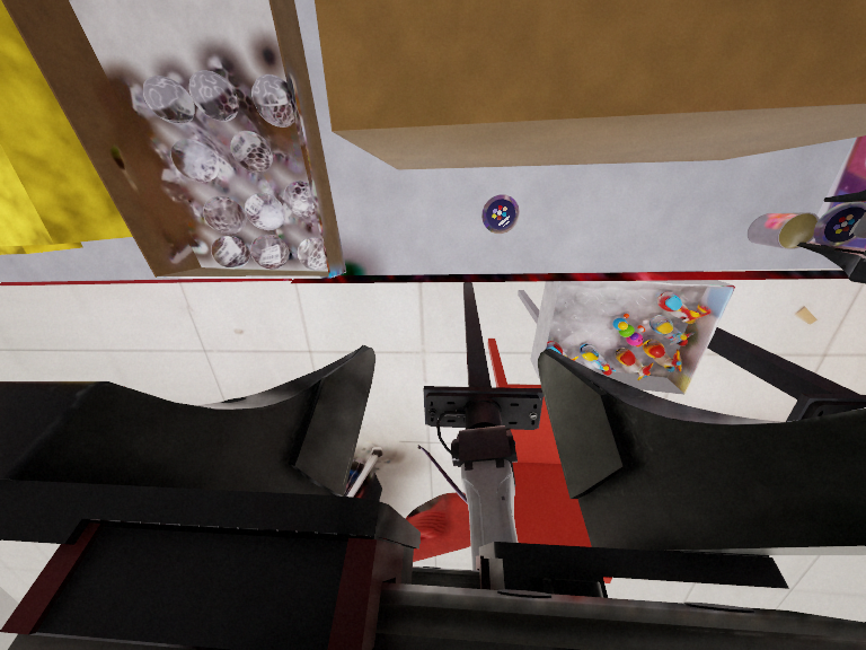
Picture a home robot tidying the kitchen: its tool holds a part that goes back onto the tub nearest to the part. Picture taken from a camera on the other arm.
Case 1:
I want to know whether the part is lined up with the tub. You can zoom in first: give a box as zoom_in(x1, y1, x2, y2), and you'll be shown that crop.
zoom_in(726, 140, 866, 280)
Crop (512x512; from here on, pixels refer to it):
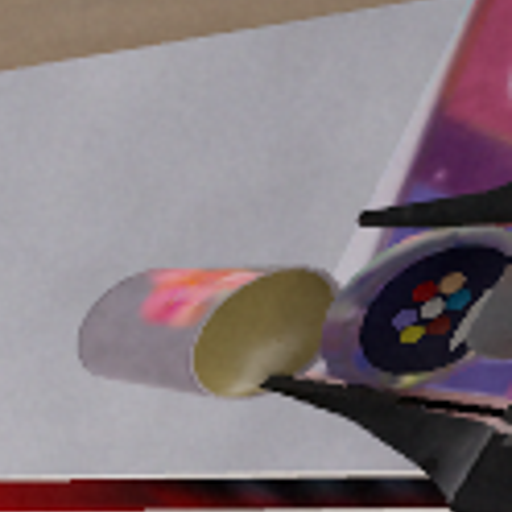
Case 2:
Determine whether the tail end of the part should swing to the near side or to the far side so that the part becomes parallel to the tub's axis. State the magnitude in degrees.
Far side, 2°
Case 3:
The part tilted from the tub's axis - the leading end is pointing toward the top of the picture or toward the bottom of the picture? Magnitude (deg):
0°
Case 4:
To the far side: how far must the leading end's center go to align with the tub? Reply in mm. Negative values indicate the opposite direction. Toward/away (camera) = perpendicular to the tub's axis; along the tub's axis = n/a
-8.8
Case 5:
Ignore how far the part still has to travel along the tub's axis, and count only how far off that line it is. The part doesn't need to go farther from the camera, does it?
No, it doesn't.
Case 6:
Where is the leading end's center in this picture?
[416, 310]
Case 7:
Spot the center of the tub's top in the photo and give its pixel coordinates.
[266, 335]
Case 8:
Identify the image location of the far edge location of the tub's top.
[311, 338]
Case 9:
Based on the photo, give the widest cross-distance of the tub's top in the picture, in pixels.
113 px
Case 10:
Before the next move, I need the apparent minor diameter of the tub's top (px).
71 px
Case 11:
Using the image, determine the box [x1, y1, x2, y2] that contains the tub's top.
[217, 291, 317, 377]
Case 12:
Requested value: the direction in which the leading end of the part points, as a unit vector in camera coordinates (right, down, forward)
[0.12, -0.39, 0.91]
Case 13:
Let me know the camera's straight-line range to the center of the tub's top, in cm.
58.4 cm
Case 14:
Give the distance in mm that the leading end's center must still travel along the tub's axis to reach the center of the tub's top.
28.1 mm
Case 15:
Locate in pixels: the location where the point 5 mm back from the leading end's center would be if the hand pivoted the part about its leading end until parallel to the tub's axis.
[437, 311]
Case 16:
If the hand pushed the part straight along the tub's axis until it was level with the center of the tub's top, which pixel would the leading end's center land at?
[312, 305]
